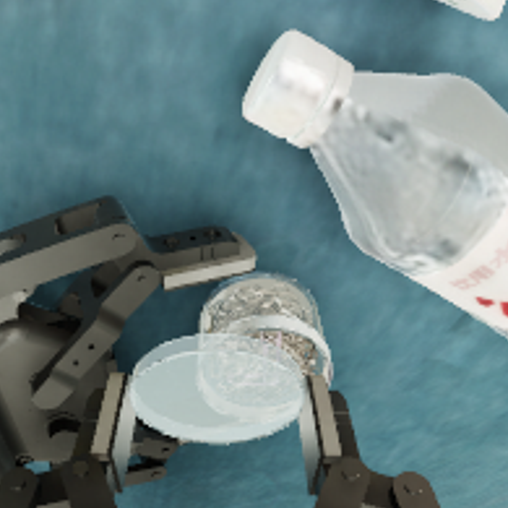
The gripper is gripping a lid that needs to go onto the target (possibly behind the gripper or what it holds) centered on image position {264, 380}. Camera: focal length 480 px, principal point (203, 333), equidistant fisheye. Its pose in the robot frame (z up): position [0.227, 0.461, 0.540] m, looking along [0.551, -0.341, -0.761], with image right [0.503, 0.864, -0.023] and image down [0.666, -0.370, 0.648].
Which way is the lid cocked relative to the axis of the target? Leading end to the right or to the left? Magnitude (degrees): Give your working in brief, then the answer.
Leading end at (217, 387)
10 mm back along its center line: (217, 411)
If it were straight, that would be at (217, 408)
The difference has a component of 0.6 px to the left
At about 2.9 px/mm, that's 0.6 / 2.9 = 0.2 mm
Its tail end leans asin(0.2 / 10) = 1° that way, so its leading end points to the right
So: right, 1°
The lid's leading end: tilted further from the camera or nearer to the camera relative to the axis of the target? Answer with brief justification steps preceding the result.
If it were straight, the lid would be seen about 47° from end-on
It's seen about 57° from end-on
Its tail end leans 57 - 47 = 10° further from the camera, so its leading end points nearer to the camera
So: nearer
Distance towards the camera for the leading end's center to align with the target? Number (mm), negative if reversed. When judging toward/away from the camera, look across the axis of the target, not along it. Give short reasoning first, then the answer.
Leading end at (217, 387), target at (264, 380)
Gap along the axis ≈ 21.6 mm
Pushed straight on, it lands at (217, 347)
Its miss has a component of 35.6 px nearer to the camera
Scale that way ≈ 1.77 px/mm
Offset = 35.6 / 1.77 = 20.1 mm
So: -20.1
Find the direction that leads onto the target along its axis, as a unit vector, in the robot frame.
[0.00, 0.00, -1.00]
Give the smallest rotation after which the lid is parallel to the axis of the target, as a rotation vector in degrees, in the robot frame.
[-5, -9, 0]
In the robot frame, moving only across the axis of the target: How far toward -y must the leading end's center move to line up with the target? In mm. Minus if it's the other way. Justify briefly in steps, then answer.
Move to the right ≈ 18.5 mm, along [0.42, 0.91, 0.00]
Move further from the camera ≈ 20.1 mm, along [0.91, -0.42, 0.00]
y: 18.5 × 0.91 + 20.1 × -0.42 = 8.4 mm
So: -8.4
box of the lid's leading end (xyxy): [132, 333, 302, 428]
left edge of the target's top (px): (196, 384)
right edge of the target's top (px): (332, 376)
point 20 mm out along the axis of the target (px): (268, 417)
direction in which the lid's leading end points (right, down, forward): [0.03, -0.77, 0.64]
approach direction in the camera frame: [0.02, -0.65, 0.76]
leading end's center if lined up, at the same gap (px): (268, 420)
